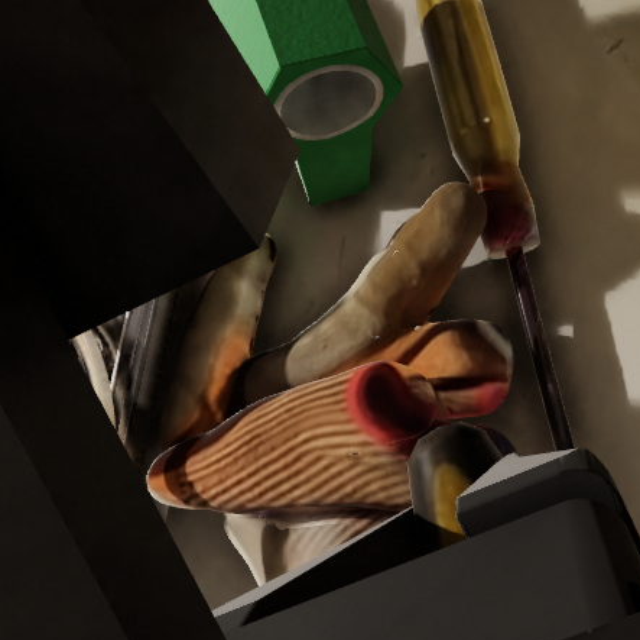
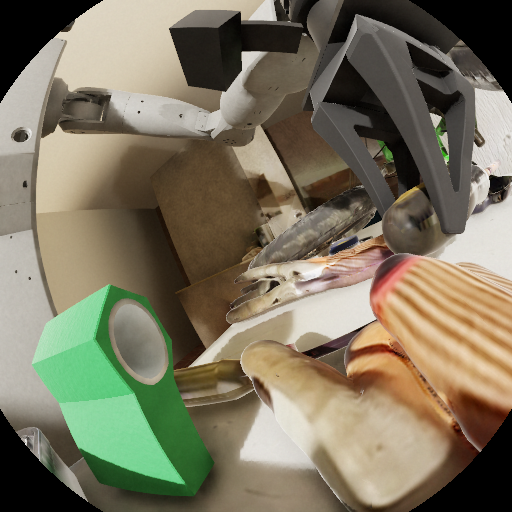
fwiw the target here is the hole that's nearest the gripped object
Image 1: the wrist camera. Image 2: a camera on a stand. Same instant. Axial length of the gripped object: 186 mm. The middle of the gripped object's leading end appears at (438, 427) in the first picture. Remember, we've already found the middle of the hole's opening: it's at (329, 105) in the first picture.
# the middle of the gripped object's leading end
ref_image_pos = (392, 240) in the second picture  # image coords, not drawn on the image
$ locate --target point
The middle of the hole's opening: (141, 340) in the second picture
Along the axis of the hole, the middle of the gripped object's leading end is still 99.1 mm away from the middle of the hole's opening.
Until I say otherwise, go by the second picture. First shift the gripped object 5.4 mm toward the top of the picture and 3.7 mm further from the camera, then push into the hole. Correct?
Yes. It's already straight, so go ahead.
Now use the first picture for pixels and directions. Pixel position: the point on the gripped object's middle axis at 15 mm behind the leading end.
(460, 484)
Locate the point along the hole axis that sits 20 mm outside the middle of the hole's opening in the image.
(350, 160)
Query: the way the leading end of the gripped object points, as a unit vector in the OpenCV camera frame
[-0.38, -0.87, 0.30]
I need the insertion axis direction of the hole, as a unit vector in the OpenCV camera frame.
[-0.37, -0.88, 0.29]
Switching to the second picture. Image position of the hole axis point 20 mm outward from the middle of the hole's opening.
(184, 323)
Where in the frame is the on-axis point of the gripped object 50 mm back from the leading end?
(449, 201)
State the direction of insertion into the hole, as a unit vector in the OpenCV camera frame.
[-0.91, 0.42, -0.04]
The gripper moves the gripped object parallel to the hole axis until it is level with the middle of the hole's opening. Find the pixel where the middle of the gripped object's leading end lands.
(142, 356)
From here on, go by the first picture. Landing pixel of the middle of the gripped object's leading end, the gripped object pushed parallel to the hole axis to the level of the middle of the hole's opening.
(322, 119)
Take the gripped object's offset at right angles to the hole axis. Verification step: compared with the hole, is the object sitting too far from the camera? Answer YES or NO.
YES
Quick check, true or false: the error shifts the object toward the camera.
False
